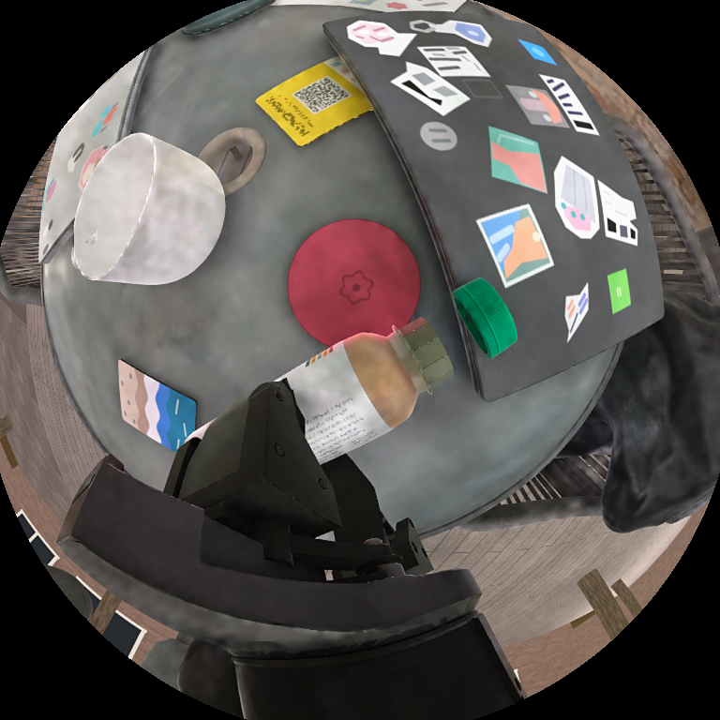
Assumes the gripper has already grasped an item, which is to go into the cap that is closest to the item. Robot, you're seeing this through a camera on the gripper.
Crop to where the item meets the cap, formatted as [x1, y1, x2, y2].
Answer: [290, 180, 560, 450]
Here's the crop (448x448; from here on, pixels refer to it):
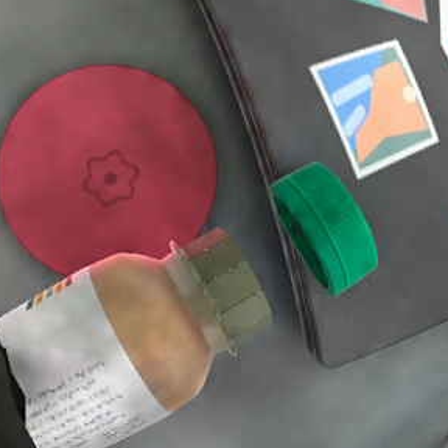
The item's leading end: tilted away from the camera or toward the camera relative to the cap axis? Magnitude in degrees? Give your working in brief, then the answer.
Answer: Leading end at [243, 275]
50 mm back along its center line: [105, 354]
If it were straight, that would be at [112, 351]
The difference has a component of 9.9 px toward the camera
At about 1.12 px/mm, that's 9.9 / 1.12 = 8.8 mm
Its tail end leans asin(8.8 / 50) = 10° that way, so its leading end points away from the camera
Answer: Away, 10 degrees
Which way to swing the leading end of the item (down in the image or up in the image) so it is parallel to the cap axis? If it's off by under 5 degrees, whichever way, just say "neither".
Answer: neither
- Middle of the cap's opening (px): [300, 241]
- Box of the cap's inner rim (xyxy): [272, 195, 328, 288]
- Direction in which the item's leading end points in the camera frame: [0.86, -0.49, -0.12]
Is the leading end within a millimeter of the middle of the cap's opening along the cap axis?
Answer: No
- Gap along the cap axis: 21.5 mm
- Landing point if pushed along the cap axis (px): [302, 241]
